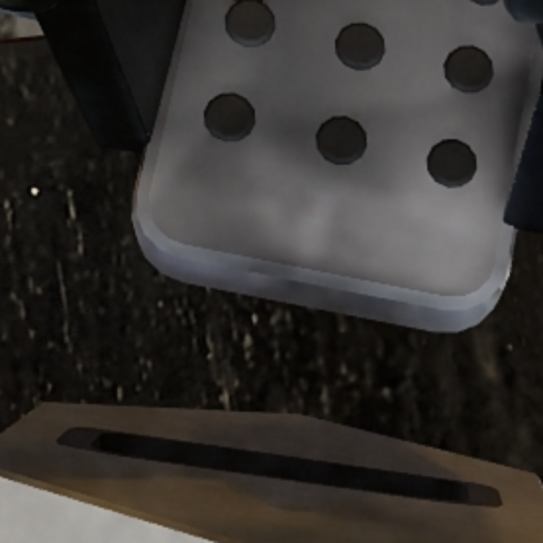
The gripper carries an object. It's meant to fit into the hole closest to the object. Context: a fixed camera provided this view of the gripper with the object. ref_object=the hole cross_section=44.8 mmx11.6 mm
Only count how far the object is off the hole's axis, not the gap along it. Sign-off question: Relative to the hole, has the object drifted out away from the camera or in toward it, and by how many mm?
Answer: In toward the camera, 1.9 mm
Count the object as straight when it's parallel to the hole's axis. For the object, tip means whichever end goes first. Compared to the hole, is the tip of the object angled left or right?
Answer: Left.
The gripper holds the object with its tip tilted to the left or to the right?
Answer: The tip is tilted to the left.
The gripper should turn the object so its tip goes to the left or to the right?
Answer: So the tip goes to the right.
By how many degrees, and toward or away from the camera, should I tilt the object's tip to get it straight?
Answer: 22 degrees, away from the camera.
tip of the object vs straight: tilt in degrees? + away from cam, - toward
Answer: -22°
